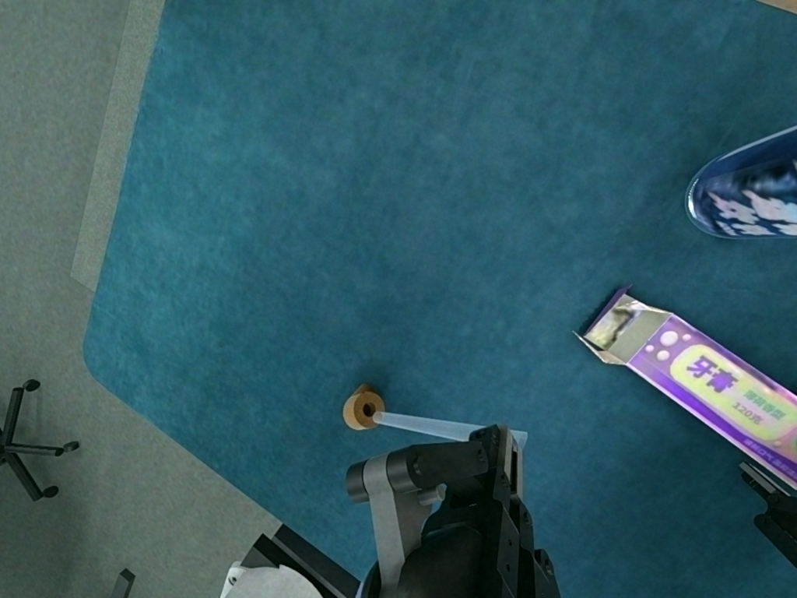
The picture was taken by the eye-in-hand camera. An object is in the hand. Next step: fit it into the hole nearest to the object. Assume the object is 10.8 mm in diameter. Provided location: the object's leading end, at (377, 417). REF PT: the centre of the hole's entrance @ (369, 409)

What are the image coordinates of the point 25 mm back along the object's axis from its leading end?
(389, 419)

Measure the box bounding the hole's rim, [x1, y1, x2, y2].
[362, 402, 375, 417]

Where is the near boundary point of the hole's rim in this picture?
(363, 410)

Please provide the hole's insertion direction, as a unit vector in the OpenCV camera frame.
[-0.50, 0.36, 0.79]

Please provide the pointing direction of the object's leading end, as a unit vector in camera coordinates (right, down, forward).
[-0.47, 0.23, 0.85]

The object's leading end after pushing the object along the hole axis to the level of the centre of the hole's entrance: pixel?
(373, 418)

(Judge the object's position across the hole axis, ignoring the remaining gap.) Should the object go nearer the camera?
Yes

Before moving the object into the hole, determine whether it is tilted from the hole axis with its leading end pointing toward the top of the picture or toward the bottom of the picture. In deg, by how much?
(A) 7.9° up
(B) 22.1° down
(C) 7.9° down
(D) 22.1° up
A

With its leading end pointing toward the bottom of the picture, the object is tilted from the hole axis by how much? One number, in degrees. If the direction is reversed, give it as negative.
-7.9

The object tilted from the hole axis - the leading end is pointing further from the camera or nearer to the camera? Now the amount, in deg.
3.3° further

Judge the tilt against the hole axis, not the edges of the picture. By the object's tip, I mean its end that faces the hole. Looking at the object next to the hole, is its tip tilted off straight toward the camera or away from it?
Its tip is tilted off away from the camera.

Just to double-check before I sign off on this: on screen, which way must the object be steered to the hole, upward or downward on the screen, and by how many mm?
Upward, 8.8 mm

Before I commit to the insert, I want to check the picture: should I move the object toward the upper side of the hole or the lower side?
Move it toward the upper side in the picture.

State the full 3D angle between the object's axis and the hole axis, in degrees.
8.5
